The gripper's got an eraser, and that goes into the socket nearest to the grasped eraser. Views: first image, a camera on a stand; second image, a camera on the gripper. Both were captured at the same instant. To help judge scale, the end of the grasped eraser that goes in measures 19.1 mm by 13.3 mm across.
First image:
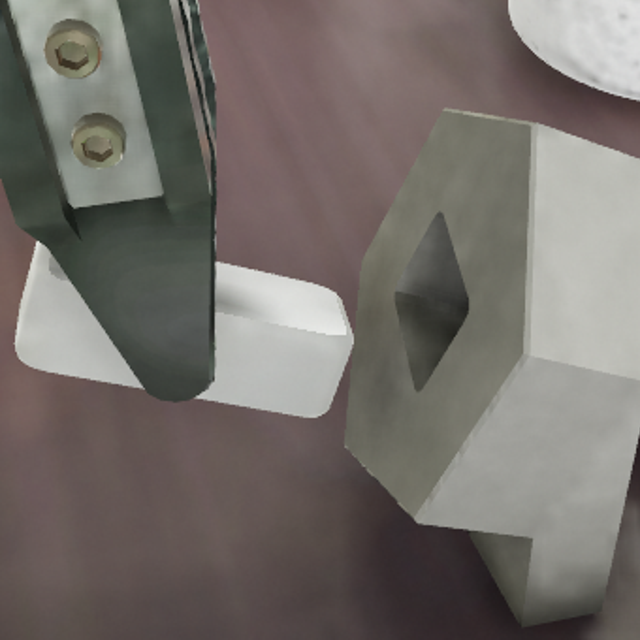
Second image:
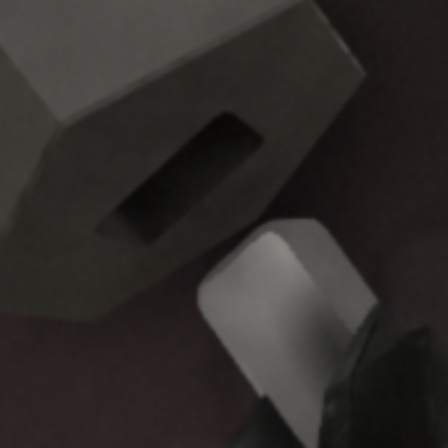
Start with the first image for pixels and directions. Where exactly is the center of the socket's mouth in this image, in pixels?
[429, 299]
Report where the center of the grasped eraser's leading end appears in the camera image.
[336, 353]
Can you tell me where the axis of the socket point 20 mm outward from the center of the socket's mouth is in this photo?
[296, 267]
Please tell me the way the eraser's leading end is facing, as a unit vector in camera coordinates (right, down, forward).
[0.86, 0.22, 0.47]
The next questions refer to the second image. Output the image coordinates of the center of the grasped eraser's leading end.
[249, 248]
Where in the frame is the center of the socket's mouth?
[182, 183]
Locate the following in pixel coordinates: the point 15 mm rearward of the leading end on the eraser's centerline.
[309, 331]
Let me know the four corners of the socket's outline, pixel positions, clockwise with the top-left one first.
[88, 232], [225, 107], [268, 140], [146, 249]
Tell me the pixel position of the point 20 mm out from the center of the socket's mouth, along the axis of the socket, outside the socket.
[273, 299]
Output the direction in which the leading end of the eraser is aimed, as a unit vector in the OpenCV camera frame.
[-0.58, -0.81, 0.08]
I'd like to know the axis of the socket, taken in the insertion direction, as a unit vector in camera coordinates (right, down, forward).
[-0.61, -0.78, 0.14]
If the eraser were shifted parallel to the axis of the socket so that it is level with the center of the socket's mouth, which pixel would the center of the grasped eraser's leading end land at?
[215, 205]
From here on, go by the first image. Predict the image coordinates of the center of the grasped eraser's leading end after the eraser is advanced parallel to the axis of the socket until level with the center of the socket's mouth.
[388, 364]
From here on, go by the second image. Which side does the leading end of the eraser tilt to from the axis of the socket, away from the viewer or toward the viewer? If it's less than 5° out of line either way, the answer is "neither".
neither
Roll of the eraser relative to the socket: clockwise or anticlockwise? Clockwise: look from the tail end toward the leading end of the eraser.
anticlockwise
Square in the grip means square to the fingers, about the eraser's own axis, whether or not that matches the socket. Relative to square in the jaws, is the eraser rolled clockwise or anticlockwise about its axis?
anticlockwise
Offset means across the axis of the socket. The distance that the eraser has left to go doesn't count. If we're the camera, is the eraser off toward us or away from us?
away from us
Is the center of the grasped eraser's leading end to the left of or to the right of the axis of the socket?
right
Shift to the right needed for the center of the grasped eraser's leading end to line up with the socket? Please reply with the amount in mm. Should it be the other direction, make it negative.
-1.7
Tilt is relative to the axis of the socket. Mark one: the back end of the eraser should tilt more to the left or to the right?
right
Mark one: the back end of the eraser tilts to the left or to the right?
left
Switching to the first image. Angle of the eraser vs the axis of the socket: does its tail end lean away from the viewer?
yes
